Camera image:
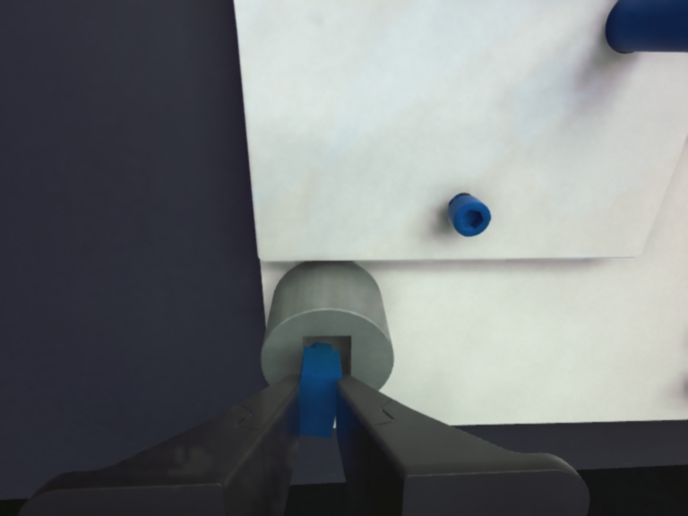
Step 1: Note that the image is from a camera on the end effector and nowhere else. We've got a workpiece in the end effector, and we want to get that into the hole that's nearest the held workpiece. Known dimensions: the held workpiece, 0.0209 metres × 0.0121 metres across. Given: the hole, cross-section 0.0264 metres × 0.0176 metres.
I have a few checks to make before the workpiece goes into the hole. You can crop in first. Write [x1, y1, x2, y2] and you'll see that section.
[220, 310, 390, 480]
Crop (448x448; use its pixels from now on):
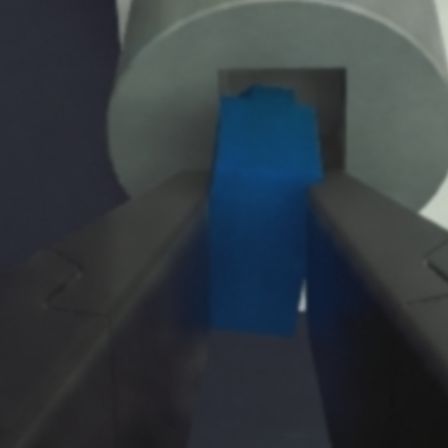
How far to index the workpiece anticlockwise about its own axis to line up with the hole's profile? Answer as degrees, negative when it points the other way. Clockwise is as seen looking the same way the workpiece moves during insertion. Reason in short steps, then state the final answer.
Across its leading end, its midline runs from [228, 138] to [285, 145]
Matched to the hole, that would run from [228, 142] to [285, 140]
So it's rolled about 10° clockwise
Final answer: +10
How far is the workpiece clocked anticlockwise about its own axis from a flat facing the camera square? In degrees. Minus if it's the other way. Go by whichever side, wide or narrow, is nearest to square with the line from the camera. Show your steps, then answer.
Across its leading end, its midline runs from [228, 138] to [285, 145]
Square to the camera, that would run from [228, 142] to [285, 141]
So it's rolled about 9° clockwise
Final answer: -9
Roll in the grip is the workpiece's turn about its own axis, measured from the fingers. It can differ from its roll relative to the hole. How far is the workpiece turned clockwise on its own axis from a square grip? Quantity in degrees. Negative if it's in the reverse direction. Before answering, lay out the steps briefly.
Across its leading end, its midline runs from [228, 138] to [285, 145]
Square in the fingers, that would run from [228, 142] to [285, 141]
So it's rolled about 9° clockwise
Final answer: +9
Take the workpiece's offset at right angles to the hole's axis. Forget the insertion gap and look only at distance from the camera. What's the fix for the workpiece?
Move it away from the camera.
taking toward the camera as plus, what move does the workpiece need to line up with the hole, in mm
-2.5 mm
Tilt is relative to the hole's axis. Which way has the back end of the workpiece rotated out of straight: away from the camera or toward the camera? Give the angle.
Toward the camera, 15°
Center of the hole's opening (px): [283, 142]
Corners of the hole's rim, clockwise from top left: [217, 69], [347, 67], [345, 208], [225, 211]
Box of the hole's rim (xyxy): [217, 67, 347, 211]
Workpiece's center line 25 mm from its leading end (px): [256, 246]
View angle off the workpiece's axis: 28°
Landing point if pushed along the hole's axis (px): [257, 128]
